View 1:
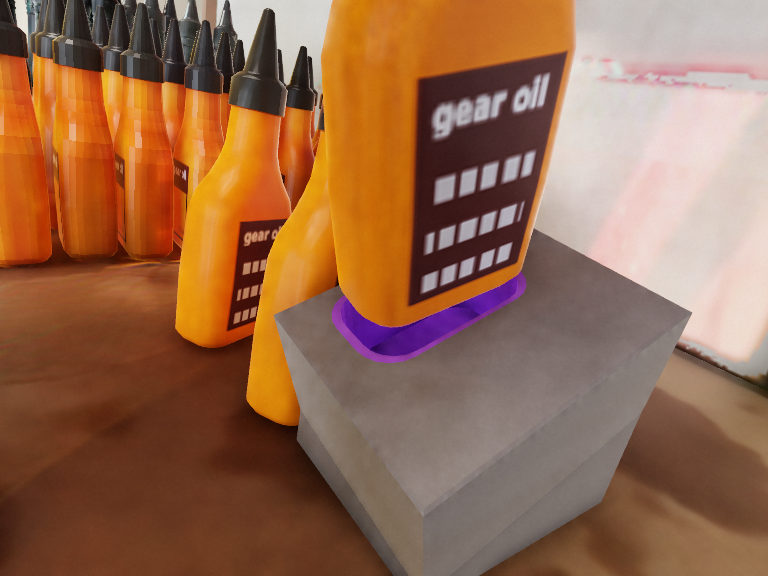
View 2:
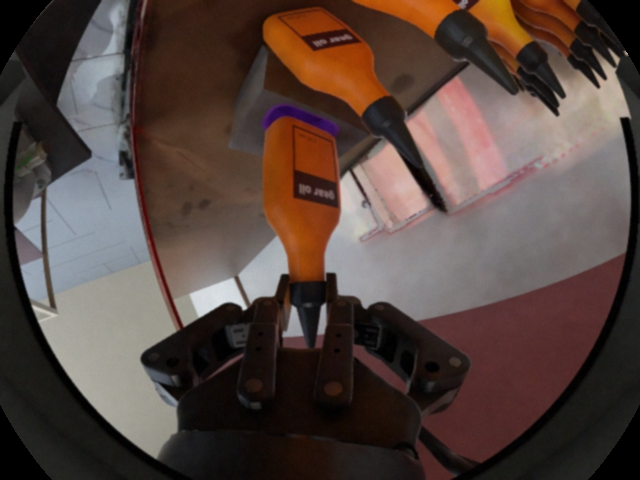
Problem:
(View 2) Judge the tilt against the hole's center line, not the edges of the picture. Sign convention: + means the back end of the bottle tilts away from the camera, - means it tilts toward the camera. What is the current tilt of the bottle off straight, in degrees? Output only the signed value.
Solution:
+3
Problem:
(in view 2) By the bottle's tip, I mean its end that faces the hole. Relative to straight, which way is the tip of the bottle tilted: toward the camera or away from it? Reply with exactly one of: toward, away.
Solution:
toward
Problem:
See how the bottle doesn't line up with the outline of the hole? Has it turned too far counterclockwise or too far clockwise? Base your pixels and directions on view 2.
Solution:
clockwise
